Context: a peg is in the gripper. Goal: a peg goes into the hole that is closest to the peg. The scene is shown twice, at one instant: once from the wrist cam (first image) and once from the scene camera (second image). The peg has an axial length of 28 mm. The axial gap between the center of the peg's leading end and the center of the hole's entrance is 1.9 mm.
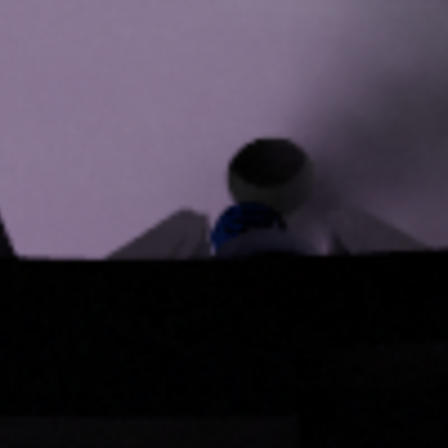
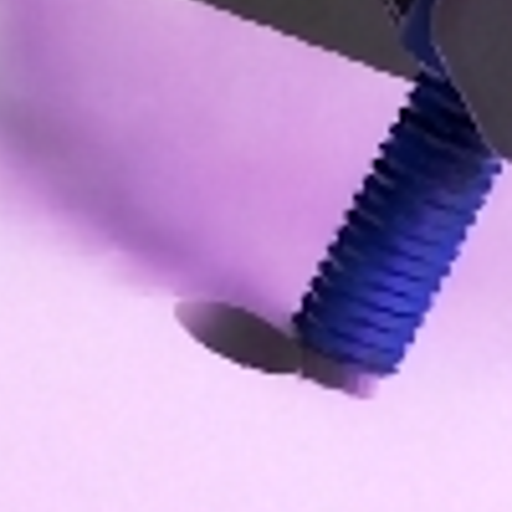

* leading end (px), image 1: (249, 235)
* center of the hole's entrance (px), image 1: (271, 177)
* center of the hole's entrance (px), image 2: (239, 333)
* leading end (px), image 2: (343, 347)
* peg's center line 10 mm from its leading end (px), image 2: (412, 213)
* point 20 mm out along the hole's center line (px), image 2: (386, 69)
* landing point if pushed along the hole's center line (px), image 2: (329, 372)
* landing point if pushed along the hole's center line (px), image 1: (248, 230)
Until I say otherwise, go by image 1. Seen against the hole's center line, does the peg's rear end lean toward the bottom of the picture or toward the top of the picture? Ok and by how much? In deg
0 deg
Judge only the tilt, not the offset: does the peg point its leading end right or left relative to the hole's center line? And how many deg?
3 deg left
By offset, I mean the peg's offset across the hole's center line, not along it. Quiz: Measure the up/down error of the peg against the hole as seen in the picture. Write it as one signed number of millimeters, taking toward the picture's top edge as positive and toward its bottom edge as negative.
-6 mm
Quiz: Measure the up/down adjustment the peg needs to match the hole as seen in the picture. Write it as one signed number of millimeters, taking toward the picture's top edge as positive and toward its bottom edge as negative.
+6 mm
